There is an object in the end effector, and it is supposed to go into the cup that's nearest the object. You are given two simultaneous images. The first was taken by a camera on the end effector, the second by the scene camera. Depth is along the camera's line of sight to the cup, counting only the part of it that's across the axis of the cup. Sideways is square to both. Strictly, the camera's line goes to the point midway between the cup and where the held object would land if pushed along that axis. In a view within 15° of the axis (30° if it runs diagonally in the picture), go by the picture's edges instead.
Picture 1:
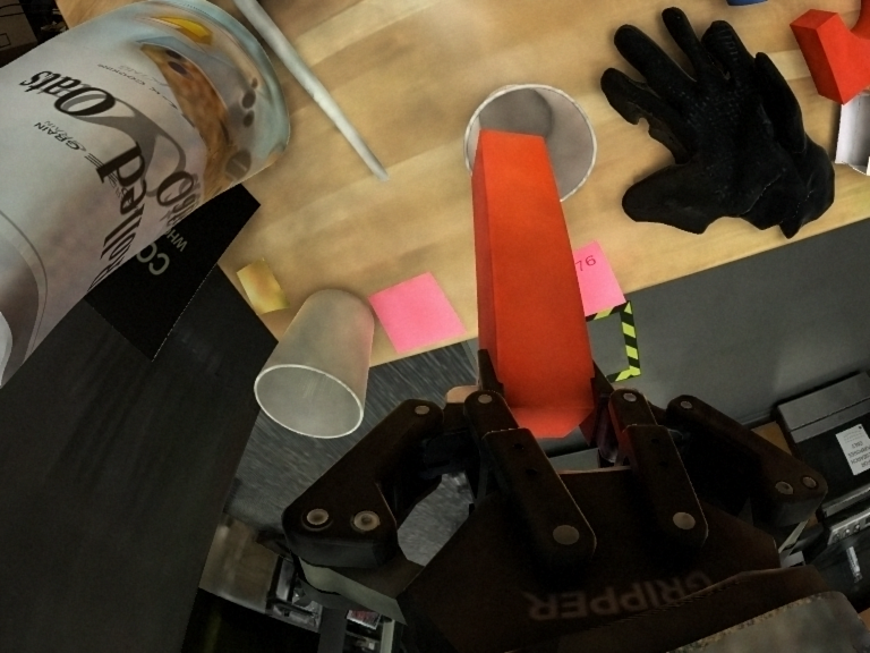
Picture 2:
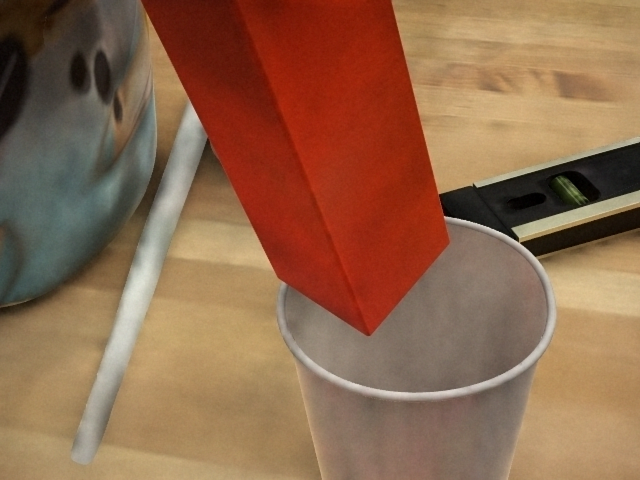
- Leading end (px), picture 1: (505, 158)
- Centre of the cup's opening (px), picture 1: (531, 150)
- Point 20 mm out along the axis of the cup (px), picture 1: (536, 160)
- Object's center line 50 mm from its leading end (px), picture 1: (515, 220)
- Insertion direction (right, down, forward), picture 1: [0.07, -0.64, 0.76]
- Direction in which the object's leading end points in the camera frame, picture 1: [0.02, -0.87, 0.50]
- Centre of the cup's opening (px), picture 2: (415, 297)
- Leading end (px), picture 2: (363, 260)
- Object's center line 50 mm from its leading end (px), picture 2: (323, 153)
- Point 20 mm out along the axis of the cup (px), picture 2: (416, 241)
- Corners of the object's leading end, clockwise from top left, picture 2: (358, 189), (452, 242), (369, 339), (276, 278)
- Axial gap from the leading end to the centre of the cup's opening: 8.3 mm
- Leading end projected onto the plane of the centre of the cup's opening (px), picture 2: (364, 282)
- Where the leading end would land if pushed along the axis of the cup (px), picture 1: (504, 154)

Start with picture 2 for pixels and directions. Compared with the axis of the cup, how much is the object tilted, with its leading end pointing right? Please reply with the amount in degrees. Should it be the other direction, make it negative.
10

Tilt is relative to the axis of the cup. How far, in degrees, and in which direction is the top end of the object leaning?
10° to the left

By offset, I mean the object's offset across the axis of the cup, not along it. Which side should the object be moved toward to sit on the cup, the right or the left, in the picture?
right

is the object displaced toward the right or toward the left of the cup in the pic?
toward the left

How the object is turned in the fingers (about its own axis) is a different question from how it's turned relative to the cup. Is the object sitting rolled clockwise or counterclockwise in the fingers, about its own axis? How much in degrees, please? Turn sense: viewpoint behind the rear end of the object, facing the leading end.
Clockwise, 5 degrees

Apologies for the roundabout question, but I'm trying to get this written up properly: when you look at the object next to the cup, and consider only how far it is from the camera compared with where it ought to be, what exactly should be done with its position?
Move it closer to the camera

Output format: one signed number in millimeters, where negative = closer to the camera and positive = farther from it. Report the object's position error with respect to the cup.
6.4

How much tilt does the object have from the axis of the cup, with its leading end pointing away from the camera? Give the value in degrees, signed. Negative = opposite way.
18
